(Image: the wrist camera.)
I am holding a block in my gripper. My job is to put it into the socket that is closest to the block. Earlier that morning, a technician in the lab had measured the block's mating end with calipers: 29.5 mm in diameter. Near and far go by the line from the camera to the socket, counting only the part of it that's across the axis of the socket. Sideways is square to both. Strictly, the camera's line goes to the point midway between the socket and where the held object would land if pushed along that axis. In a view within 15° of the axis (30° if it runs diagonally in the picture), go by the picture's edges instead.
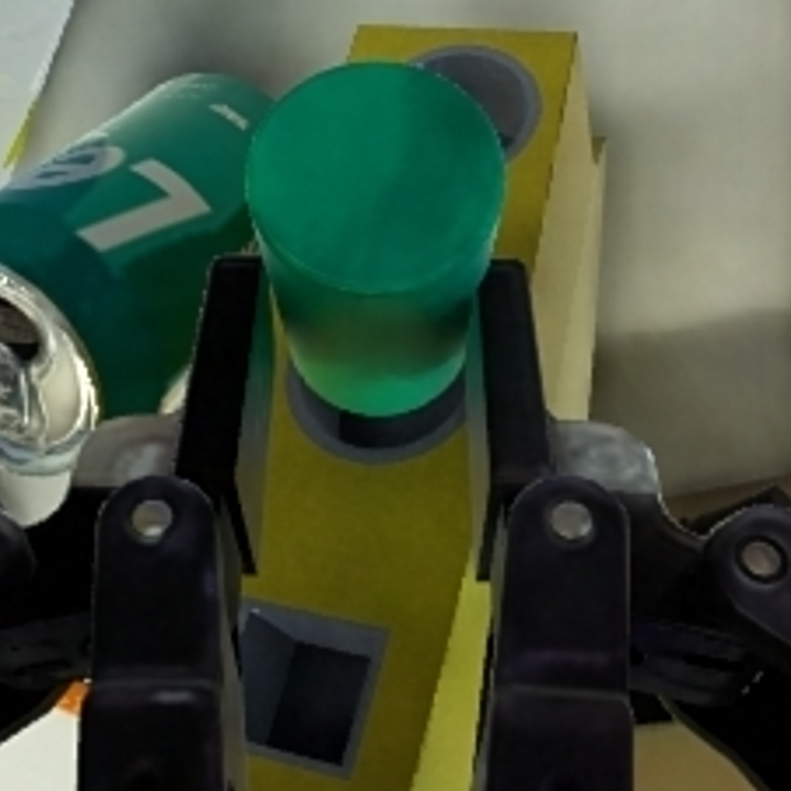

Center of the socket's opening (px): (384, 368)
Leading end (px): (379, 329)
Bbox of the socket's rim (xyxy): [299, 293, 471, 449]
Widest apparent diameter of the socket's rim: 175 px
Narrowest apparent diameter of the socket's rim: 152 px
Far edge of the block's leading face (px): (343, 252)
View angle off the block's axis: 18°
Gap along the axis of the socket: 14 mm
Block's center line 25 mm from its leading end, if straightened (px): (340, 250)
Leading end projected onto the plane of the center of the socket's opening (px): (396, 365)
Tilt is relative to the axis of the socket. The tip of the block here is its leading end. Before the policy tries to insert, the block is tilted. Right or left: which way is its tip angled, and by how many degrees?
Left, 7 degrees
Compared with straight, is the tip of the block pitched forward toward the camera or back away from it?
The tip is pitched back away from the camera.
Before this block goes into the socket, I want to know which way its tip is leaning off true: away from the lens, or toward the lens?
Away from the lens
